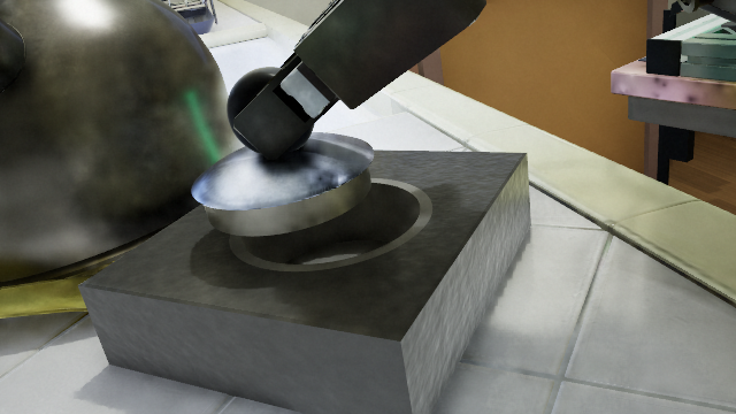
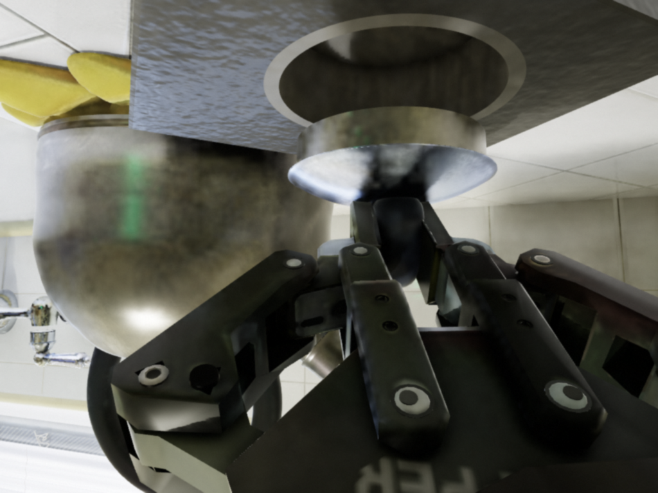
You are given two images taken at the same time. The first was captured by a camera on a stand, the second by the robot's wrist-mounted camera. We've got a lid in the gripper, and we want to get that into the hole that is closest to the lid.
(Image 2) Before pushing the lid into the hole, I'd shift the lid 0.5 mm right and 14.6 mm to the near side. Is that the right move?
Yes. It's already straight, so go ahead.
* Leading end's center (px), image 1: (290, 196)
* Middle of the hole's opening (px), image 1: (330, 218)
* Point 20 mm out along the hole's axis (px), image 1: (321, 174)
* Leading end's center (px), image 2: (388, 144)
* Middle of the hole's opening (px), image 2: (389, 93)
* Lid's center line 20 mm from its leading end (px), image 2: (389, 197)
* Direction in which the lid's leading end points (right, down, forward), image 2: [0.00, -0.99, 0.11]
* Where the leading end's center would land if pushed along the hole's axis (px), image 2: (388, 111)
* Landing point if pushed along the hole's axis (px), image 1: (296, 224)
